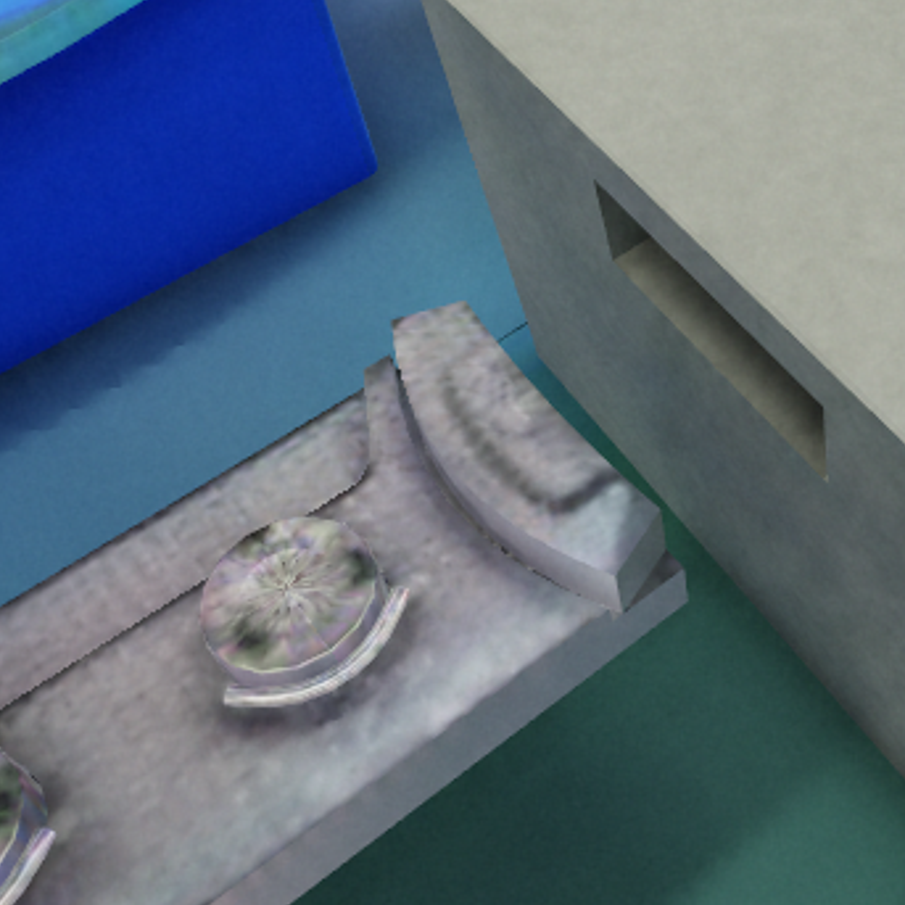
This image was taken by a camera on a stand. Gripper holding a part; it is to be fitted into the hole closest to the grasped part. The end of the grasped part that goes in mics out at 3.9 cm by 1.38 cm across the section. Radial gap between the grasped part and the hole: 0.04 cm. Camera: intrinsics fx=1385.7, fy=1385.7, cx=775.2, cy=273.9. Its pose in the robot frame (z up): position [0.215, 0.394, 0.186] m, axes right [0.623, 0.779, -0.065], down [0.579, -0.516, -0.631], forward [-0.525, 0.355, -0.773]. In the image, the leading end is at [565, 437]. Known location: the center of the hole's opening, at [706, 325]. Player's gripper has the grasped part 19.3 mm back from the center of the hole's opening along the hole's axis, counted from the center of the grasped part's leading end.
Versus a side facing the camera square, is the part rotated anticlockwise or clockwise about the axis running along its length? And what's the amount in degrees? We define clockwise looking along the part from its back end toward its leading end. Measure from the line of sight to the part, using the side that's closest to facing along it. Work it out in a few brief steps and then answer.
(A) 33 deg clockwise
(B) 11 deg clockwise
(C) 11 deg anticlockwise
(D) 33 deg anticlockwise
Across its leading end, its midline runs from [462, 325] to [684, 566]
Square to the camera, that would run from [460, 278] to [671, 597]
So it's rolled about 33° anticlockwise
Final answer: D

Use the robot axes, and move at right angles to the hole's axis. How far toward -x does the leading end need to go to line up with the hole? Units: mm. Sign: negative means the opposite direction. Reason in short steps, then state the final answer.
Move toward the bottom of the picture ≈ -1.6 mm, along [0.83, 0.00, -0.55]
Move away from the viewer ≈ 0.7 mm, along [-0.55, 0.00, -0.83]
x: -1.6 × 0.83 + 0.7 × -0.55 = -1.7 mm
Final answer: 1.7

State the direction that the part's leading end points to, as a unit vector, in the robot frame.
[-0.04, 1.00, -0.06]

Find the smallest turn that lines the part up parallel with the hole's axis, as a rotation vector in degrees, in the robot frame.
[3, 0, -2]

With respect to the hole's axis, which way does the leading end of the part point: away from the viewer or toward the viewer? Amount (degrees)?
Away, 4 deg

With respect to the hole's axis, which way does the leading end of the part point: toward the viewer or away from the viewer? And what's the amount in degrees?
Away, 4 deg

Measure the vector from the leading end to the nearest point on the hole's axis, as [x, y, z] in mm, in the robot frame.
[-1.7, 0.0, 0.3]

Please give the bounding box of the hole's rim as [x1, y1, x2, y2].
[593, 178, 827, 483]

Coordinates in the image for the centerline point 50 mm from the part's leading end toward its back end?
[92, 753]

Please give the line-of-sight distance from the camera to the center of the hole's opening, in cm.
14.9 cm

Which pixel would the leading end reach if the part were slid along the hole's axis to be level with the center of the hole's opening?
[716, 336]

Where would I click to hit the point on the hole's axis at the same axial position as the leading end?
[556, 425]
